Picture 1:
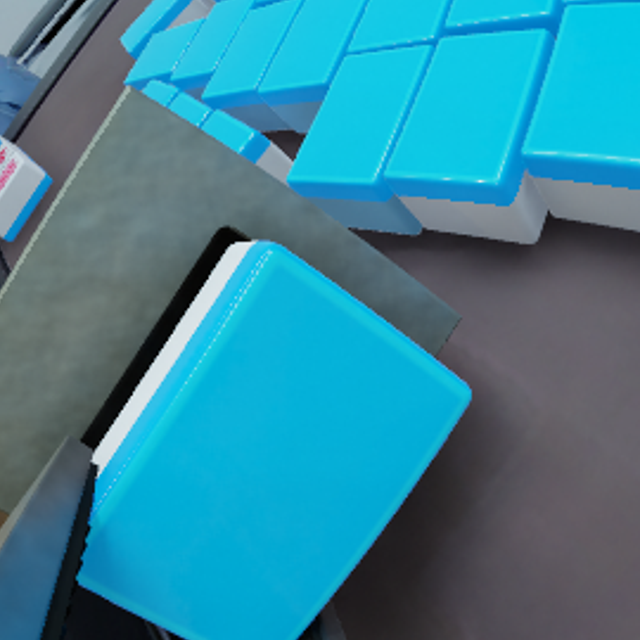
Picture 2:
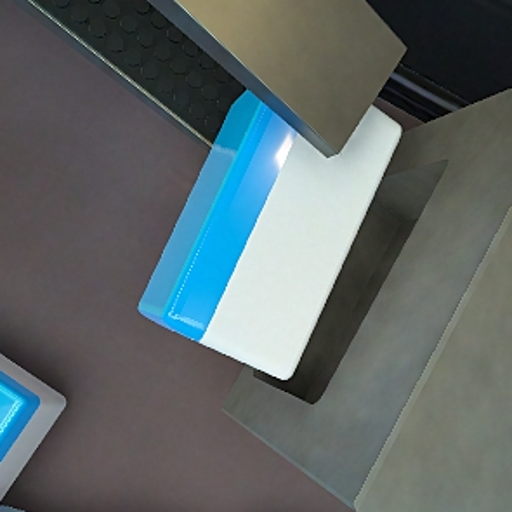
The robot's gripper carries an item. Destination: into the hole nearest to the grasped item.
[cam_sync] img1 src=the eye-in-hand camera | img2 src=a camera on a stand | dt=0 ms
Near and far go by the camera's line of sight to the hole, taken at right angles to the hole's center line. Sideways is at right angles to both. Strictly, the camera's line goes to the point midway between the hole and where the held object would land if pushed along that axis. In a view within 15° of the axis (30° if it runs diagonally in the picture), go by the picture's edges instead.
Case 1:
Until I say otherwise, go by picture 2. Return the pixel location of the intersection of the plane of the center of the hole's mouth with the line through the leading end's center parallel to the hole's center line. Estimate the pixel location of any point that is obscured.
(338, 275)
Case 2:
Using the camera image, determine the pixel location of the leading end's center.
(311, 256)
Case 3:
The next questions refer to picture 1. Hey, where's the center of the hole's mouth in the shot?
(229, 410)
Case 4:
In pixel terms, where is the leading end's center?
(239, 433)
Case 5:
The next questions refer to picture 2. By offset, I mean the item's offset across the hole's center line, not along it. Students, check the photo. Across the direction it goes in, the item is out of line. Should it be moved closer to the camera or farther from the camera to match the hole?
Closer
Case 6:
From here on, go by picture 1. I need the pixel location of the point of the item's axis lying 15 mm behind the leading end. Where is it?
(258, 462)
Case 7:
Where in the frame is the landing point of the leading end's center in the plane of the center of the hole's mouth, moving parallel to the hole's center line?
(234, 418)
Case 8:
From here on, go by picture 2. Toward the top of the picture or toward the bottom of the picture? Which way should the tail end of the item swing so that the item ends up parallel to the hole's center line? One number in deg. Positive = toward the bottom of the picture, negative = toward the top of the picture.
-5
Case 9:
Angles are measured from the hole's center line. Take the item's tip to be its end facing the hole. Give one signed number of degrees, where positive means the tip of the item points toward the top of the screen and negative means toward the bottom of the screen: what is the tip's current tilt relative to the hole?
5
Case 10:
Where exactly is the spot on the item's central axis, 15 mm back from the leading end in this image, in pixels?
(247, 220)
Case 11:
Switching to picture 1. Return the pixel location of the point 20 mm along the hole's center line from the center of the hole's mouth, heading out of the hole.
(243, 453)
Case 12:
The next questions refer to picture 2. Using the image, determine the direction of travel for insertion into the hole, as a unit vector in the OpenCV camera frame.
[0.77, 0.47, 0.43]
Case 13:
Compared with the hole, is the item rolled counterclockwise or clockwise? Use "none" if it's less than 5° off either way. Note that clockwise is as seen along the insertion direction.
none
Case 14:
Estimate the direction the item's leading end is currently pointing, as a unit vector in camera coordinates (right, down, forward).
[0.82, 0.39, 0.42]
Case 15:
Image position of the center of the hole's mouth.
(339, 279)
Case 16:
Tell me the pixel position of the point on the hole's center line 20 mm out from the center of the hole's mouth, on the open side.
(261, 224)
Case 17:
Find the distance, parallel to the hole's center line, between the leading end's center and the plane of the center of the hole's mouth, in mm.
7.4 mm
